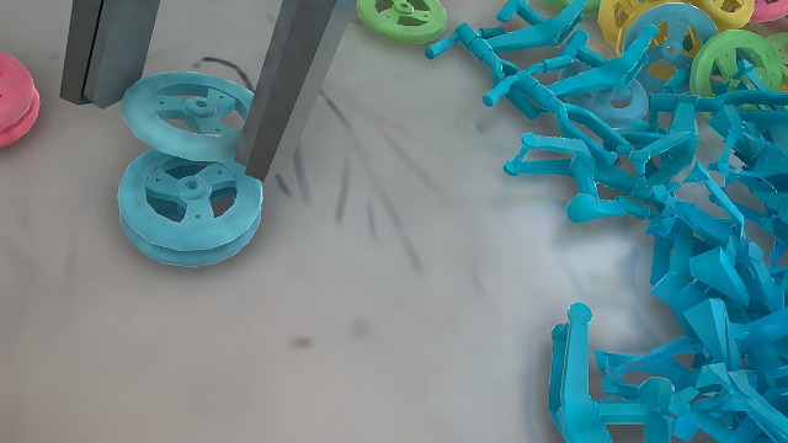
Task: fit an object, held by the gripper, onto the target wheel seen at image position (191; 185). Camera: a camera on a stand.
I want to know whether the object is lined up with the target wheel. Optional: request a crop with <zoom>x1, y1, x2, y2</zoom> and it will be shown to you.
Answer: <zoom>0, 20, 300, 320</zoom>
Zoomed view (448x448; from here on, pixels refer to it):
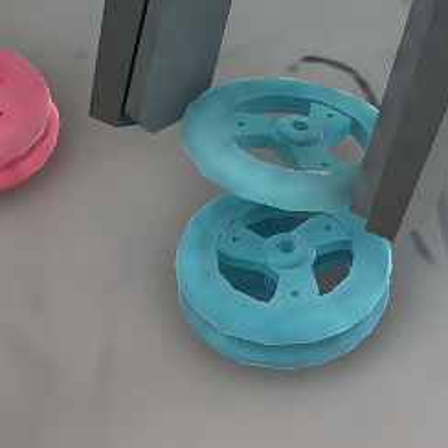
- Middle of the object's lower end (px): (296, 155)
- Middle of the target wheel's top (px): (286, 246)
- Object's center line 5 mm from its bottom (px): (300, 125)
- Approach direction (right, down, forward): [-0.20, 0.62, 0.76]
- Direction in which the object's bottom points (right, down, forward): [-0.29, 0.75, 0.59]
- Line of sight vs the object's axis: 58 deg
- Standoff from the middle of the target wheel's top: 11 mm
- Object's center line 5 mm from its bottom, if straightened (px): (295, 129)
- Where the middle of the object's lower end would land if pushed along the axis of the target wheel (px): (298, 209)

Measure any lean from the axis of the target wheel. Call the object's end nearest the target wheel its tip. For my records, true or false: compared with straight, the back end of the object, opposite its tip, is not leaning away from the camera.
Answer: False

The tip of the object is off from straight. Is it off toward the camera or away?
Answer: toward

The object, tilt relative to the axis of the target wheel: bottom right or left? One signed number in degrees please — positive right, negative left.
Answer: -8

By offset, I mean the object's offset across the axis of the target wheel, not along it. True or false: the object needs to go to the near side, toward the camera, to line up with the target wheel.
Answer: True

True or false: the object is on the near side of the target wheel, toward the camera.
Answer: False

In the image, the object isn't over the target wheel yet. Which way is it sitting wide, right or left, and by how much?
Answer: Right, 2 mm

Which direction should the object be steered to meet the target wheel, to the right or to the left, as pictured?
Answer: It should be steered to the left.
